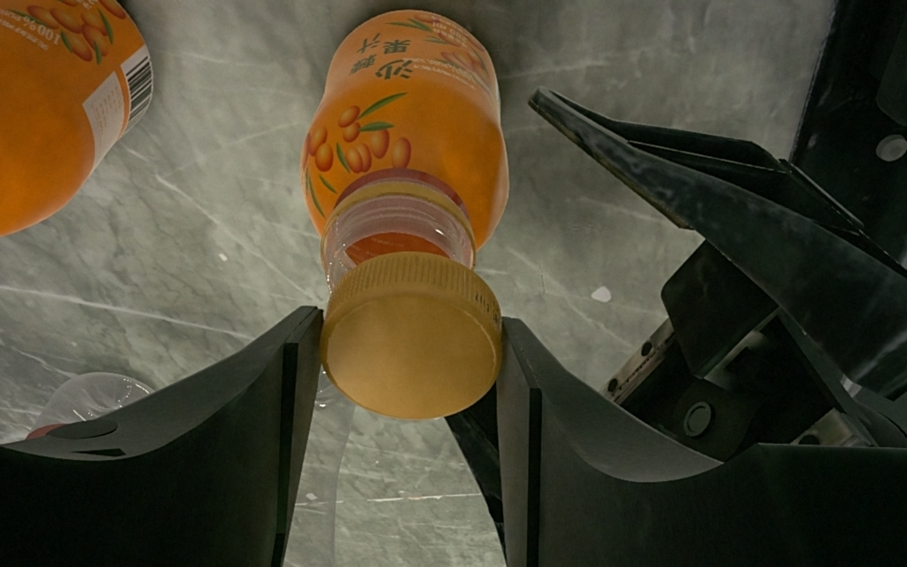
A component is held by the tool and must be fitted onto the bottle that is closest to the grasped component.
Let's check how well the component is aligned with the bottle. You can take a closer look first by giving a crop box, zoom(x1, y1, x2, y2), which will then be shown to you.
zoom(210, 150, 570, 510)
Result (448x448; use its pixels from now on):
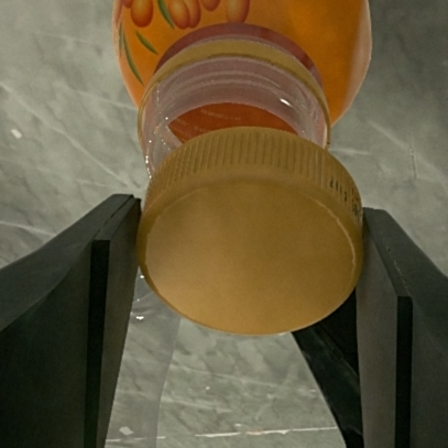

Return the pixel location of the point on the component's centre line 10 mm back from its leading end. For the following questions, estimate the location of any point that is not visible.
[250, 252]

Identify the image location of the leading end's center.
[254, 215]

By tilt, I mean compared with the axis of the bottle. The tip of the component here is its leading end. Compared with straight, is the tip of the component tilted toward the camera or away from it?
The tip is tilted 2.3° away from the camera.

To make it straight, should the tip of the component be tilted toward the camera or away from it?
The tip should be tilted 2.3° toward the camera.

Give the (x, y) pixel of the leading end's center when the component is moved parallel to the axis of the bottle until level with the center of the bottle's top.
[256, 167]

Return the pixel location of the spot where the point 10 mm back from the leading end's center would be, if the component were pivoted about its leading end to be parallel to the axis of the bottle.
[252, 254]

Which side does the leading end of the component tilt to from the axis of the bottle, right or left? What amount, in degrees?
1.9° right

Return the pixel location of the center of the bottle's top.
[231, 167]

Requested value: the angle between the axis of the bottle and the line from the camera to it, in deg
40.2
